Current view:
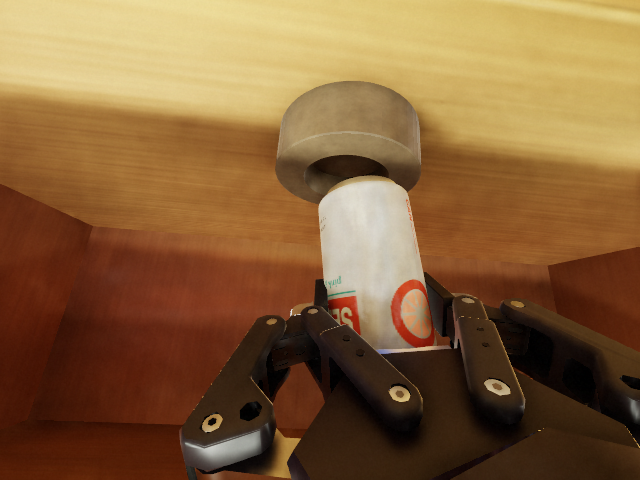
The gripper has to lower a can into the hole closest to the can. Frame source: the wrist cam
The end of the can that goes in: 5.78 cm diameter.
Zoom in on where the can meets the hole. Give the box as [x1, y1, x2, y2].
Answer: [230, 100, 530, 400]
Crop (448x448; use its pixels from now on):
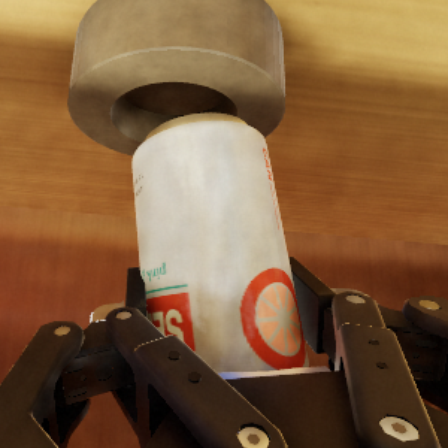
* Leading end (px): [195, 139]
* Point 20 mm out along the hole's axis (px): [171, 157]
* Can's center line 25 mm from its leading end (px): [202, 192]
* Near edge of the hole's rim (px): [172, 81]
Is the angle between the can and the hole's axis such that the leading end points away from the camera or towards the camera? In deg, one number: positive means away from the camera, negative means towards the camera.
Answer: 0
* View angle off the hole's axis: 60°
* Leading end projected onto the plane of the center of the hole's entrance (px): [196, 109]
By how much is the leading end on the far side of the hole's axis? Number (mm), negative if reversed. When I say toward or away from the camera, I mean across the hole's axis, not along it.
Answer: -9.6
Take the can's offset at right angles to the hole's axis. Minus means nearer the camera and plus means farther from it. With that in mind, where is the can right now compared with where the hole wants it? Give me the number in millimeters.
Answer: -9.6 mm
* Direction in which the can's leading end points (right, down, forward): [-0.07, -0.95, 0.30]
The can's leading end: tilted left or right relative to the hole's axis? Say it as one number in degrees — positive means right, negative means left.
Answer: -8
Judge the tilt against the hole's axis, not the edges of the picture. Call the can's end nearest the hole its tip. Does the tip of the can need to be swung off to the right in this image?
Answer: Yes.
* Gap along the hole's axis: 15.5 mm
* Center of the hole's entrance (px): [173, 119]
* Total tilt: 8°
